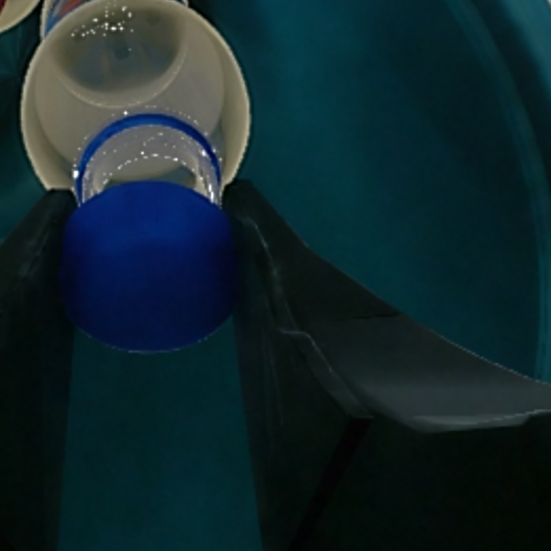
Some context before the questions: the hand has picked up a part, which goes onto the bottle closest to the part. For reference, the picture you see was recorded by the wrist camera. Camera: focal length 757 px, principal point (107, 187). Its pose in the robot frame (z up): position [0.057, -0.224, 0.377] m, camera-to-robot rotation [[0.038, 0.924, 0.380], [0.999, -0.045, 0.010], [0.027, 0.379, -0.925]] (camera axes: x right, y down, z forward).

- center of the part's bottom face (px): (147, 246)
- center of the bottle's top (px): (153, 209)
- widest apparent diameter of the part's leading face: 172 px
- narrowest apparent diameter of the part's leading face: 124 px
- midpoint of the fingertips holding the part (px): (147, 175)
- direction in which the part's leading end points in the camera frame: [0.02, -0.63, 0.77]
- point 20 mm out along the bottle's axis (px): (163, 257)
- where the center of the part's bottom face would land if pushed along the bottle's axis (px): (142, 212)
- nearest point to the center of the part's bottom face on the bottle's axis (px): (160, 243)
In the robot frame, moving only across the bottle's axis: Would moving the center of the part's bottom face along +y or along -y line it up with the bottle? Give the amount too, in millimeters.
+y, 2 mm
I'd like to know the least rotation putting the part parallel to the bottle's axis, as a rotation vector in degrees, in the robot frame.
[-3, -17, 0]
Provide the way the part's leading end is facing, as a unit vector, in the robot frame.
[-0.29, 0.06, -0.96]
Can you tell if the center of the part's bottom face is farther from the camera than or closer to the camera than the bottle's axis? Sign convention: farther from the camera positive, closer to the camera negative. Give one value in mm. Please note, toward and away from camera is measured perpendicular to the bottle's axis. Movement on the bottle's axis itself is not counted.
0
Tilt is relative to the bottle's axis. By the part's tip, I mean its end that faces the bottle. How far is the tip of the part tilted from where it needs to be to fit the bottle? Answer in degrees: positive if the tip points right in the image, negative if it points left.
+6°
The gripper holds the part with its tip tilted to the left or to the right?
The tip is tilted to the right.
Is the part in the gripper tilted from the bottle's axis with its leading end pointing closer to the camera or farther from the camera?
closer
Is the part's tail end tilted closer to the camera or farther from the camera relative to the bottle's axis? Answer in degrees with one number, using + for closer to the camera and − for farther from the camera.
-16
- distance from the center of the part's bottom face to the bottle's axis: 2 mm
